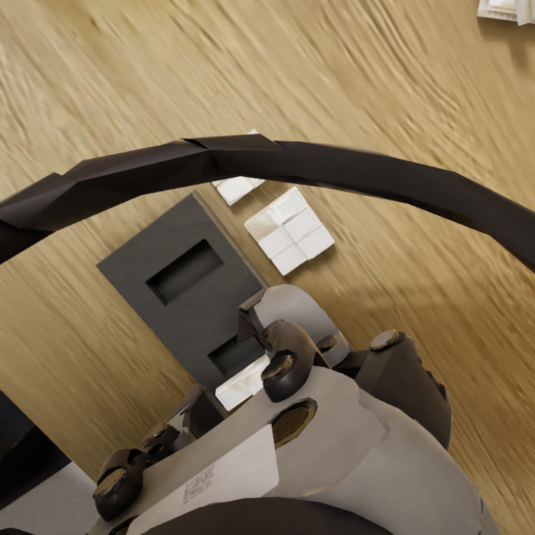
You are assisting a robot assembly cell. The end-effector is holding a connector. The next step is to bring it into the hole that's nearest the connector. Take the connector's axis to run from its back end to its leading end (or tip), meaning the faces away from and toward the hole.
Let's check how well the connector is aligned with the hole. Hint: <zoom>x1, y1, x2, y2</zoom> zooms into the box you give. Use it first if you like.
<zoom>170, 270, 380, 480</zoom>
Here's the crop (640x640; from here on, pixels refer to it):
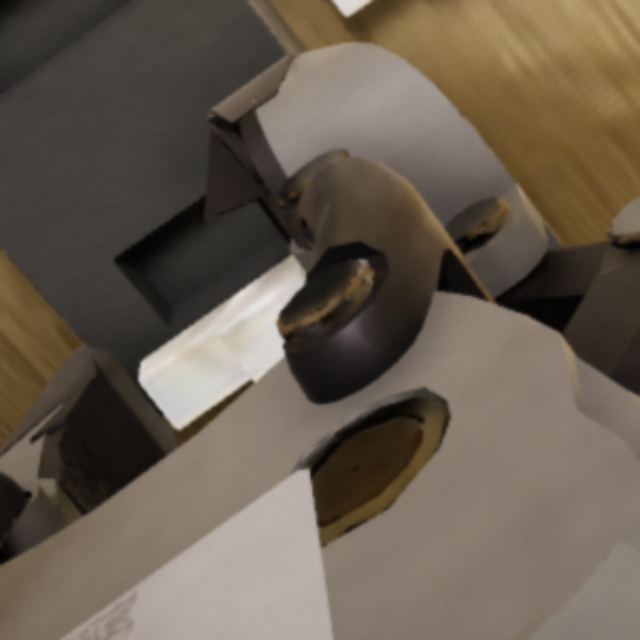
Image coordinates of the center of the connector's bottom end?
(236, 332)
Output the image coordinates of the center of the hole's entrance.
(229, 235)
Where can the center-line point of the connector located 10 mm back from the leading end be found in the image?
(238, 362)
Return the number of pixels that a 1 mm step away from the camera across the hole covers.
6.8
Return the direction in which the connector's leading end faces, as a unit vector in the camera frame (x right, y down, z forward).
[-0.07, -0.14, 0.99]
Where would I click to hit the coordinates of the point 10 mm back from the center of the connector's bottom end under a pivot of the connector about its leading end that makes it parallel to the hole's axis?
(235, 371)
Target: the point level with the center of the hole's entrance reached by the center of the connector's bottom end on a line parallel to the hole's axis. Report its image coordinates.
(237, 311)
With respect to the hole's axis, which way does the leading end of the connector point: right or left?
Left
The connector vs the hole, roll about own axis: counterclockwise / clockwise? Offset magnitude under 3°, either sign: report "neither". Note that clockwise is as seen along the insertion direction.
neither
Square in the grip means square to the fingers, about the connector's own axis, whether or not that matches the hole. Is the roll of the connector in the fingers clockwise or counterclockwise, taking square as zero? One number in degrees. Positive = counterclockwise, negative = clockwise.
-1
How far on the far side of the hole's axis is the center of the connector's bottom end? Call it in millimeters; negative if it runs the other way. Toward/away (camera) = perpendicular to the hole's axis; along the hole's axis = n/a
11.5
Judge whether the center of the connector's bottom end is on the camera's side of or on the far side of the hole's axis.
Far side
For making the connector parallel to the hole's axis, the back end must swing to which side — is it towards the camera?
No
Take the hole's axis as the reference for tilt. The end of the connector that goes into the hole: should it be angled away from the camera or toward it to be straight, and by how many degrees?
Toward the camera, 7°
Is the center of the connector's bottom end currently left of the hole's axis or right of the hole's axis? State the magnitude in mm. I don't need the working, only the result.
Right, 1.5 mm
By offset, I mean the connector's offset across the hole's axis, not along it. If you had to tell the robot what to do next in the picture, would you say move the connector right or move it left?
I'd say move it left.
